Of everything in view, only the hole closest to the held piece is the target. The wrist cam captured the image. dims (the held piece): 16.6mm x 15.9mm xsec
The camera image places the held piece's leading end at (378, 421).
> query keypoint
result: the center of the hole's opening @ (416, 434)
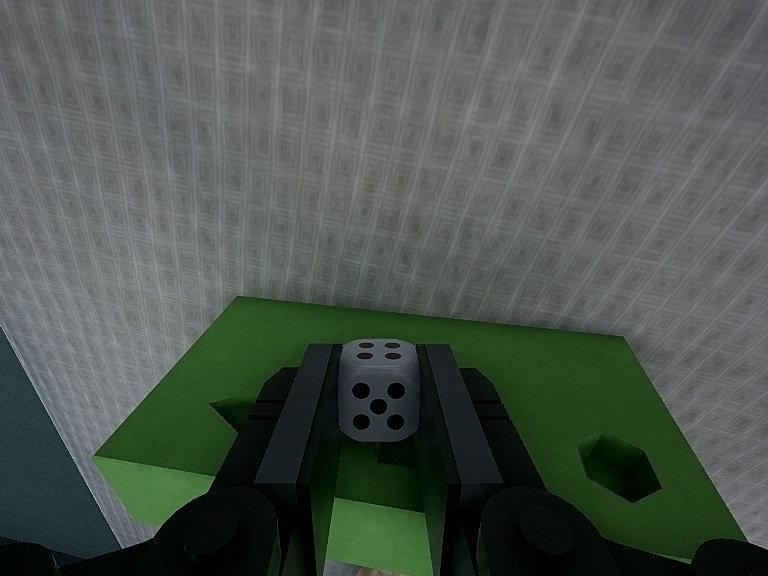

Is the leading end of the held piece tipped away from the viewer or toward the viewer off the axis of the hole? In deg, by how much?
20 degrees toward

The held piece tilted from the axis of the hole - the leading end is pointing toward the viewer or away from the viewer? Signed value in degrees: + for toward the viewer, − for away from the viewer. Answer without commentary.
20

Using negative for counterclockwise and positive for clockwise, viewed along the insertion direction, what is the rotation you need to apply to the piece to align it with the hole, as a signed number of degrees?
+9°

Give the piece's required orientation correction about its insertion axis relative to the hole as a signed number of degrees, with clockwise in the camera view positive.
9°

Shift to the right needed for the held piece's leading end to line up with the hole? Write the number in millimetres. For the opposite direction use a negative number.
8.5

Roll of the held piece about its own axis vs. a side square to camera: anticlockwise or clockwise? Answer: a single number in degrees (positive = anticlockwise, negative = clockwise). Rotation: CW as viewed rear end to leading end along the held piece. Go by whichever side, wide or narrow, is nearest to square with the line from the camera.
0

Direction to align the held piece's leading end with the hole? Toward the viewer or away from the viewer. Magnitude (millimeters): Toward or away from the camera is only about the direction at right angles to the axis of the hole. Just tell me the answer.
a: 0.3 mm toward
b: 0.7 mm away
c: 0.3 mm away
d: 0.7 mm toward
b

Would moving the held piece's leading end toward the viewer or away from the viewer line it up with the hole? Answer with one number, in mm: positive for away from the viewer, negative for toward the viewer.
0.7

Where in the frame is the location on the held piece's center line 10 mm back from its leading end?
(379, 379)

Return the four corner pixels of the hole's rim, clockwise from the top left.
(384, 400), (454, 409), (454, 475), (372, 461)

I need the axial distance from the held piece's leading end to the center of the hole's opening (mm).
4.4

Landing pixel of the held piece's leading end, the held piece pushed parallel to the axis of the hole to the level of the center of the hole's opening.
(378, 433)
